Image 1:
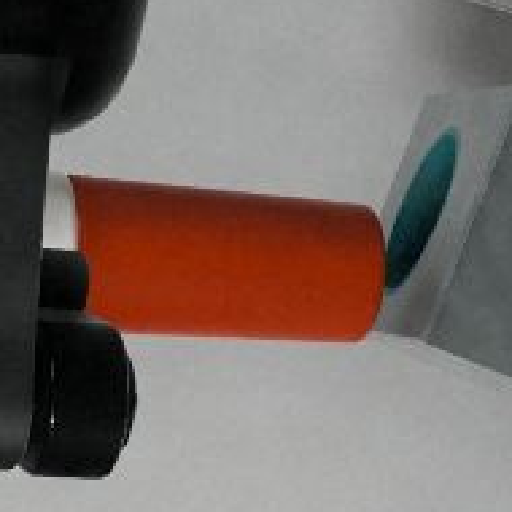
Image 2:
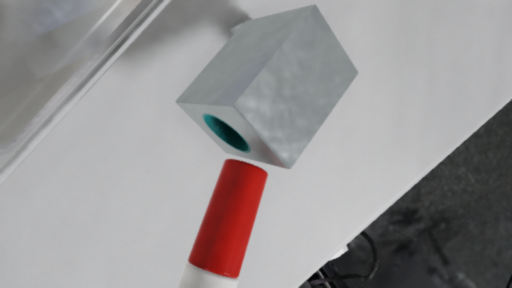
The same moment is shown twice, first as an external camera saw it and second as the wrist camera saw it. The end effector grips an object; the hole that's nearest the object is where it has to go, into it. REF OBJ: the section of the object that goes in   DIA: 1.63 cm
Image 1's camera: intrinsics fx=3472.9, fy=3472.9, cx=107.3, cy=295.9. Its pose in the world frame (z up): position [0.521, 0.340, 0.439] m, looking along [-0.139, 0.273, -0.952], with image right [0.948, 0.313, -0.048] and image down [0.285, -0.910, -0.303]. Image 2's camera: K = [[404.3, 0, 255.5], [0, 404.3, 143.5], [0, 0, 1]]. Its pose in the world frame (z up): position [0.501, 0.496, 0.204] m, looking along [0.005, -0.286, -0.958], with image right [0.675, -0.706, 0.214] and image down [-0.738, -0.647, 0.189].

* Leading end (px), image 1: (363, 274)
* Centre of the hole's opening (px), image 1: (419, 211)
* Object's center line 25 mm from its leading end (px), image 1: (145, 258)
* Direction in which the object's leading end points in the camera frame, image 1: [0.96, 0.06, 0.28]
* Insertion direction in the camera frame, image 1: [0.92, 0.36, 0.16]
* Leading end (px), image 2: (246, 166)
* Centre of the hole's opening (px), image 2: (226, 133)
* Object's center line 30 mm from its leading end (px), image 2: (217, 254)
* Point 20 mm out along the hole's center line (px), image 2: (190, 179)
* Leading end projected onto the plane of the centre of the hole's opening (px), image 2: (255, 154)
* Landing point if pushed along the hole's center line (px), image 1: (407, 291)

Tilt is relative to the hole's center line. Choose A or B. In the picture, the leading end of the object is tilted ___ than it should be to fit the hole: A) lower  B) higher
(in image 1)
B

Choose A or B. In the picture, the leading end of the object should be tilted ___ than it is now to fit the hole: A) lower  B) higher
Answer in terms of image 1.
A

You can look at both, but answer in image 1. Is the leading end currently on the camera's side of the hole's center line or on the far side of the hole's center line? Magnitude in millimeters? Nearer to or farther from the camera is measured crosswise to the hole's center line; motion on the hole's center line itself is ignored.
Camera's side, 8.9 mm

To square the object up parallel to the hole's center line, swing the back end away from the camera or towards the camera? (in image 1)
Away

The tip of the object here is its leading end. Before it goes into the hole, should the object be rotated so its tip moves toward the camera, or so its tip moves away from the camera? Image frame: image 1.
It should be rotated so its tip moves toward the camera.

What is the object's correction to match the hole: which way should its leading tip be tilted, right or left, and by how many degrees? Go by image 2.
Right, 18 degrees

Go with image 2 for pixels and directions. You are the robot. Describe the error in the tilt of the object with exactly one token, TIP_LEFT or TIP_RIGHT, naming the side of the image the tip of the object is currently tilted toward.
TIP_LEFT
